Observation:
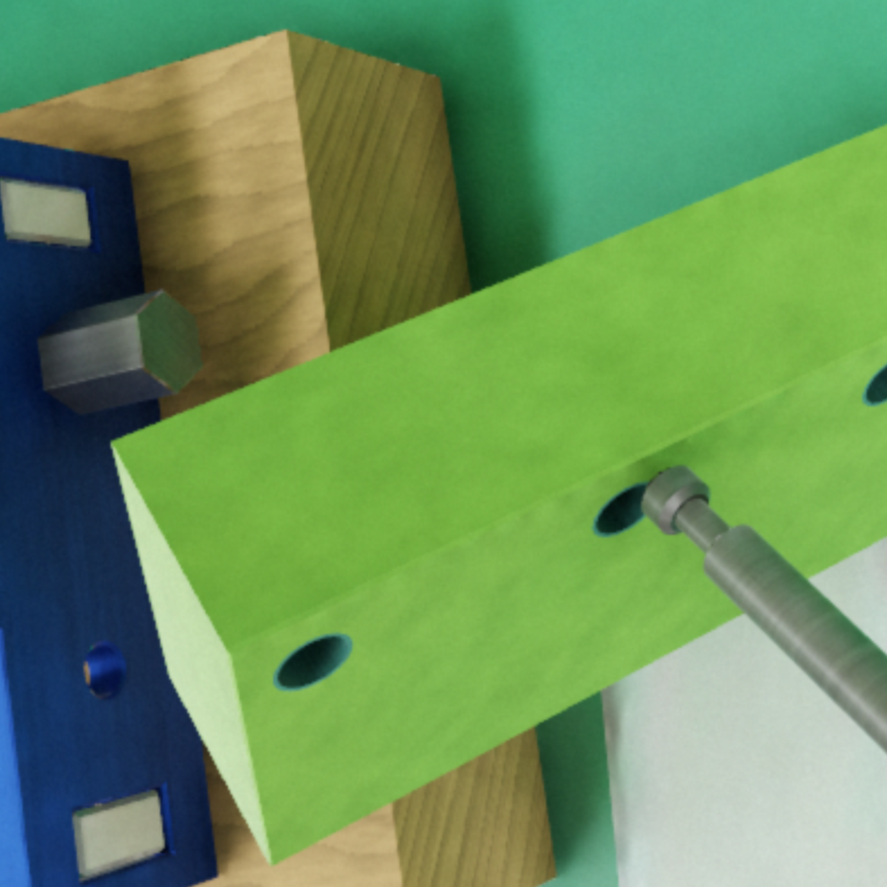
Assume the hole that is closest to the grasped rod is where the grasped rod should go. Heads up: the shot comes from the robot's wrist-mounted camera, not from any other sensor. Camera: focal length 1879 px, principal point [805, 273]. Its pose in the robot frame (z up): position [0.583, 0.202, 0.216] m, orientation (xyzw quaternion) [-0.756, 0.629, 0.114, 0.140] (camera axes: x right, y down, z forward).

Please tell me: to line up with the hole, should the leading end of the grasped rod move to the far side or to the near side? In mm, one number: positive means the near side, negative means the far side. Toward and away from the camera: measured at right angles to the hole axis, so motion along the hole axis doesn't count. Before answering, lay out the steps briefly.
Leading end at [662, 486], hole at [626, 509]
Gap along the axis ≈ 2.0 mm
Pushed straight in, it lands at [651, 471]
Its miss has a component of 15.4 px to the near side
Scale that way ≈ 4.89 px/mm
Offset = 15.4 / 4.89 = 3.1 mm
Final answer: -3.1
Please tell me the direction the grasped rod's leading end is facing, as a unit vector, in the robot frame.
[0.39, 0.88, -0.28]
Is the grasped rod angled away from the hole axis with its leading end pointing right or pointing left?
Left
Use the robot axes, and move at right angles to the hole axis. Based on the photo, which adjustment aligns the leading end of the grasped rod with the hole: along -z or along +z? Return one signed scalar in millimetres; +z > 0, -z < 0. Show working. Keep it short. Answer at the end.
Move right ≈ -4.0 mm, along [0.72, -0.58, -0.37]
Move to the far side ≈ 3.1 mm, along [-0.43, 0.04, -0.90]
z: -4.0 × -0.37 + 3.1 × -0.9 = -1.3 mm
Final answer: -1.3
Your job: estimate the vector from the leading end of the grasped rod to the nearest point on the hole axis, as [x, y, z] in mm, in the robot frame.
[-4.2, 2.5, -1.4]
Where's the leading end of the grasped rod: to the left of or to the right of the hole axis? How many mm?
4.0 mm right
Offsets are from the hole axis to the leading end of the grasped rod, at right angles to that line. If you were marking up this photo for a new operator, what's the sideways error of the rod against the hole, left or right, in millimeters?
Right, 4.0 mm
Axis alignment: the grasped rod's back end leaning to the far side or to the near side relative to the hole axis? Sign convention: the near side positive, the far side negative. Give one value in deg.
7
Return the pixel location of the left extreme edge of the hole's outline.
[598, 530]
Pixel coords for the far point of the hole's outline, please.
[635, 522]
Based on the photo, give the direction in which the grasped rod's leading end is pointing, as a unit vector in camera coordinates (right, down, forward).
[-0.64, -0.51, 0.58]
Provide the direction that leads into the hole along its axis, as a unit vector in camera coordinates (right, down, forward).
[-0.57, -0.66, 0.49]
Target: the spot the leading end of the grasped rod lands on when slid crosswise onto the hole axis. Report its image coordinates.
[637, 524]
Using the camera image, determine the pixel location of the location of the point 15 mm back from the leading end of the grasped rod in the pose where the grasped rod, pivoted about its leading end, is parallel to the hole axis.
[751, 605]
